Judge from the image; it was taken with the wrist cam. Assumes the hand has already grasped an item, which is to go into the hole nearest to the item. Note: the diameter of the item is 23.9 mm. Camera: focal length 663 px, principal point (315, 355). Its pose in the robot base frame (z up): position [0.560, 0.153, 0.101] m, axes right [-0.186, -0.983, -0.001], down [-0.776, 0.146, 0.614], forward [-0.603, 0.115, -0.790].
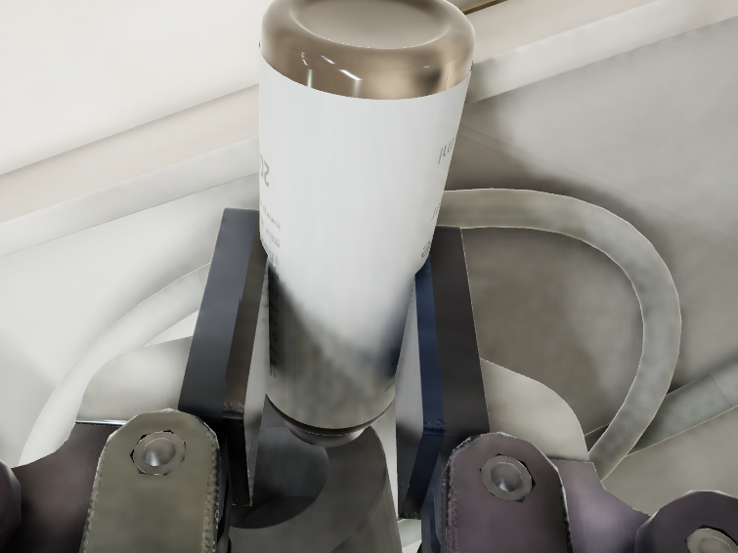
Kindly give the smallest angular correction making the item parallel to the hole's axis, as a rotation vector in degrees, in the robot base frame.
[0, 10, 14]
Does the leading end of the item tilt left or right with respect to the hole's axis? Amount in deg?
11 degrees left
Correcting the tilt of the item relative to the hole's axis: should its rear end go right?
no
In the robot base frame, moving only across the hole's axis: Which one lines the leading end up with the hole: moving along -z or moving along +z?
+z
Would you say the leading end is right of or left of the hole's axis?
right
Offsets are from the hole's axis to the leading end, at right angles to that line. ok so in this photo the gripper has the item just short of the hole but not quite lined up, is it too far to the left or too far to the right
too far to the right
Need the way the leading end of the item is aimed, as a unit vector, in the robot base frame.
[-0.96, 0.24, -0.17]
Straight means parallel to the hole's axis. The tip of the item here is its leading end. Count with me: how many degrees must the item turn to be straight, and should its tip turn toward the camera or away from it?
13 degrees, toward the camera.
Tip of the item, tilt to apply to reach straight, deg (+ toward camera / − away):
13°
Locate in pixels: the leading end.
(325, 411)
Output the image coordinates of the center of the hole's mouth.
(264, 474)
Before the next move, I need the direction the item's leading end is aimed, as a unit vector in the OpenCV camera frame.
[-0.06, 0.67, 0.74]
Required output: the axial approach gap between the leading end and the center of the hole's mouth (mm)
12
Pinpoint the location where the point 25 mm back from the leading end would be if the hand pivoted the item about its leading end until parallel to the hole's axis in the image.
(298, 299)
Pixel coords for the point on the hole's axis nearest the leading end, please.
(249, 431)
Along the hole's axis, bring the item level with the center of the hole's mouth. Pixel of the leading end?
(336, 454)
